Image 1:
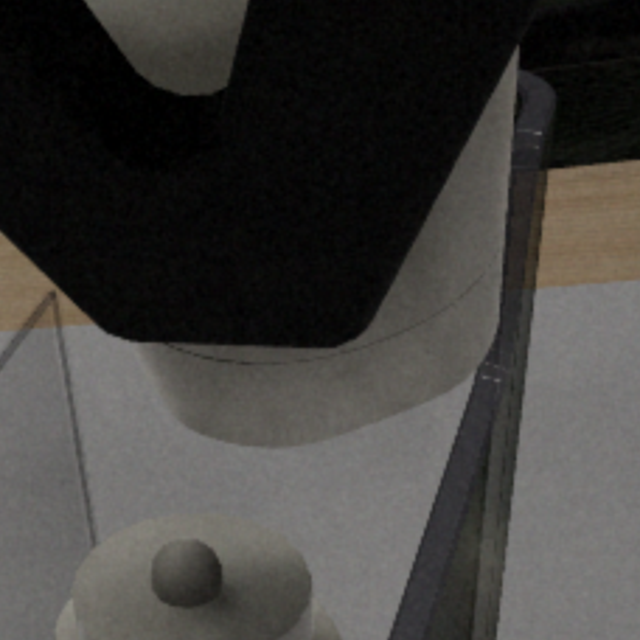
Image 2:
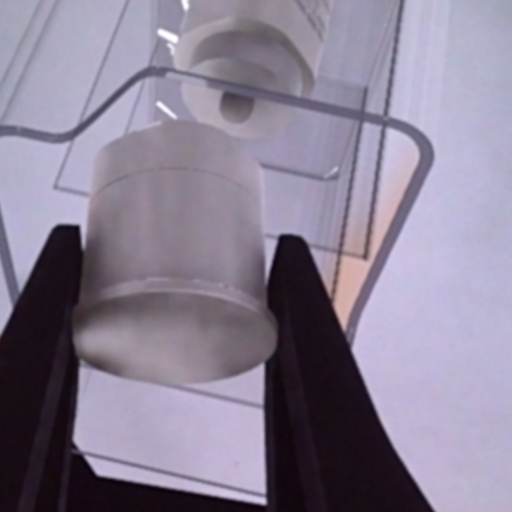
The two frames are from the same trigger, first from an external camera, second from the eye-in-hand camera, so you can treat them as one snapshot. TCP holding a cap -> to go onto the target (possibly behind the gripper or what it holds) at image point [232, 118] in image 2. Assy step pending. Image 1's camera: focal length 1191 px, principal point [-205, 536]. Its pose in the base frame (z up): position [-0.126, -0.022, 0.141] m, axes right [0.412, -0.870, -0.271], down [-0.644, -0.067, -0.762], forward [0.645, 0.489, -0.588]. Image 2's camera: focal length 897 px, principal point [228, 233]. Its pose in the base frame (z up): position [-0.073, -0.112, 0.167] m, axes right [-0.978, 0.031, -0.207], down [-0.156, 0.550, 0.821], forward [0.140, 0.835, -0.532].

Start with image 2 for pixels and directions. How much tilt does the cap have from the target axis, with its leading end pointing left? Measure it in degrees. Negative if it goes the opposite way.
12
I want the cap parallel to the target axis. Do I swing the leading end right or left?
Right
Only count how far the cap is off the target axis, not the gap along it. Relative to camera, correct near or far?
Far
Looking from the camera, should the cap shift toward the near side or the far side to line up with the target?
Far side
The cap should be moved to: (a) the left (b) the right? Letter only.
b
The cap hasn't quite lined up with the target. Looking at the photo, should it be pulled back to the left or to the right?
It should be pulled back to the right.
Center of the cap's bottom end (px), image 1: [301, 320]
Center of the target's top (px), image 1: [183, 549]
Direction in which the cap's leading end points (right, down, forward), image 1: [0.36, 0.61, 0.71]
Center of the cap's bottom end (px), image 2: [177, 175]
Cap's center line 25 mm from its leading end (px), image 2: [172, 334]
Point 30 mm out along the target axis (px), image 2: [190, 276]
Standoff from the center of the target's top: 19.1 mm
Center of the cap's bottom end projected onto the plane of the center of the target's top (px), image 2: [207, 76]
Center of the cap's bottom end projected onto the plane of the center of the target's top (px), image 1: [306, 527]
